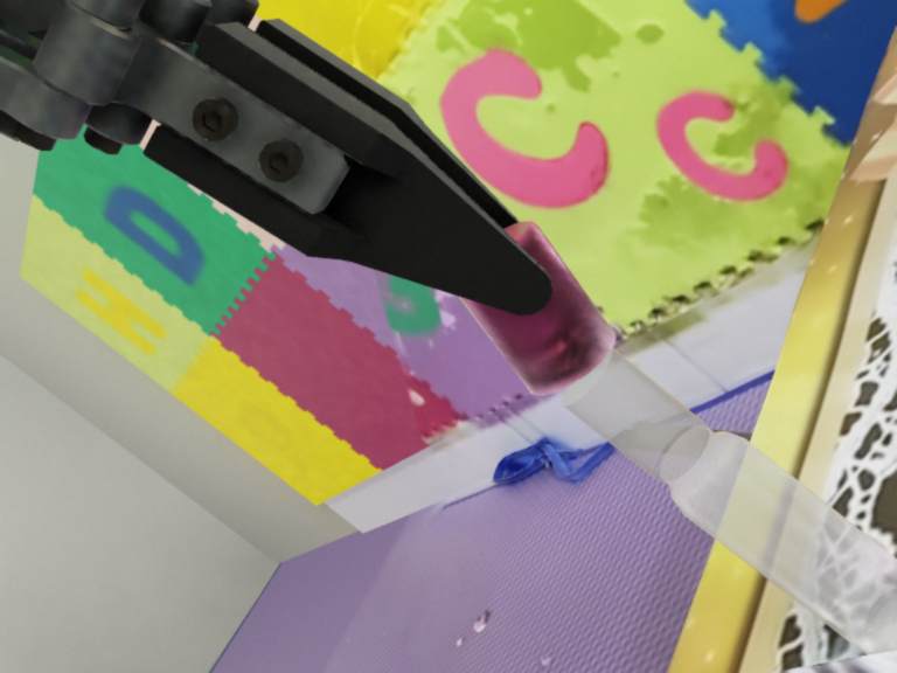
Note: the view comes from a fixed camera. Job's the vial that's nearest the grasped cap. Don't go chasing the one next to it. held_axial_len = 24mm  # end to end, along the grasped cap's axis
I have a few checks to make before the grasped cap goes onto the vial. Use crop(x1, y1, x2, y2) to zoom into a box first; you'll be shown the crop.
crop(480, 300, 620, 440)
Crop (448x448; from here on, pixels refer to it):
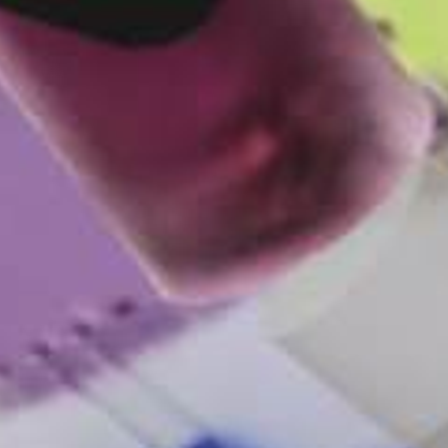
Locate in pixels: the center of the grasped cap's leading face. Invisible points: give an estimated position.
[294, 199]
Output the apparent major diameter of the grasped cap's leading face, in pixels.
327
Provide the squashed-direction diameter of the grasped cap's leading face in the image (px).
113
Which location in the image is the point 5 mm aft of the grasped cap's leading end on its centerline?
[240, 124]
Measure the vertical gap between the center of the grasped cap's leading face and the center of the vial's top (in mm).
3.2
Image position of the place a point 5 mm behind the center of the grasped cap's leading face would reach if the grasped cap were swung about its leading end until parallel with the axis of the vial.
[221, 139]
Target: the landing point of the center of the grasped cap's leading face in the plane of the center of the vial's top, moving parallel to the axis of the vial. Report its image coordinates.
[341, 237]
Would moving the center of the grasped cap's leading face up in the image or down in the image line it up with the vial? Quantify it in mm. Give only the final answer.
0.2 mm down
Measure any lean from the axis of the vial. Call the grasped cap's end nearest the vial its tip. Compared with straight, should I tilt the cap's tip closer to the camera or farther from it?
Closer to the camera.
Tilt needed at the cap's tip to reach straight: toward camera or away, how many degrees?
Toward, 5°
